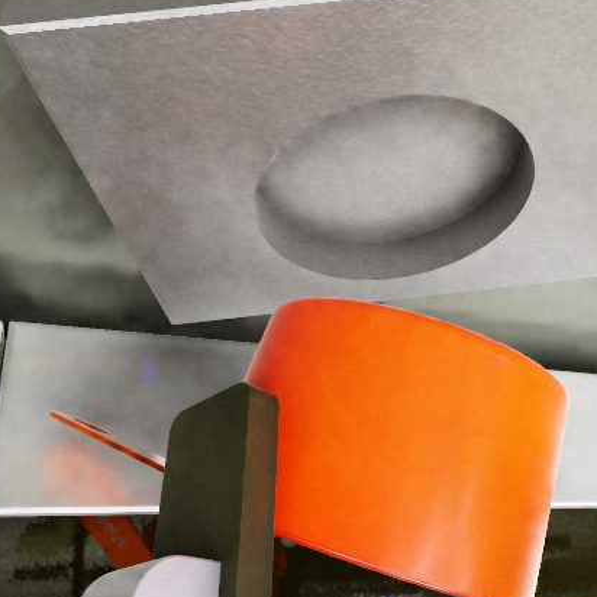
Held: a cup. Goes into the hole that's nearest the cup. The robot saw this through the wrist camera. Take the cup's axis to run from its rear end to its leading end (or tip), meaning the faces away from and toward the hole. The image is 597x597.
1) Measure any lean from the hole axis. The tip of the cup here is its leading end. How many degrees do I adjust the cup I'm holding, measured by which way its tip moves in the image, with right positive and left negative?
-26°
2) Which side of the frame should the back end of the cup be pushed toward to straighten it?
Right
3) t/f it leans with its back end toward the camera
false
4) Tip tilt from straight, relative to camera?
10° toward the camera.
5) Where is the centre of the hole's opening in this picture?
(394, 204)
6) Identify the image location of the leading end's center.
(418, 355)
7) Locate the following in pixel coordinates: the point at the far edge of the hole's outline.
(406, 276)
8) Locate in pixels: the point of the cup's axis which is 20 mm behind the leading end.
(389, 450)
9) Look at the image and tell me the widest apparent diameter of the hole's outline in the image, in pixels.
284
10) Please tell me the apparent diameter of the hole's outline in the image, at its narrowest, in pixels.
179
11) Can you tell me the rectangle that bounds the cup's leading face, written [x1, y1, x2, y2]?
[278, 292, 569, 405]
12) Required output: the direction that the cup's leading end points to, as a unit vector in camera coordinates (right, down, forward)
[0.31, -0.92, 0.24]
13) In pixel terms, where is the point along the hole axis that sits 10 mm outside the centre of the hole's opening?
(400, 239)
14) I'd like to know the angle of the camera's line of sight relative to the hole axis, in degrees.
52
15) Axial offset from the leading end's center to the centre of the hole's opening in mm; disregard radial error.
39 mm
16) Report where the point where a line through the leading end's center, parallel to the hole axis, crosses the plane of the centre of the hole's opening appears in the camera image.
(392, 203)
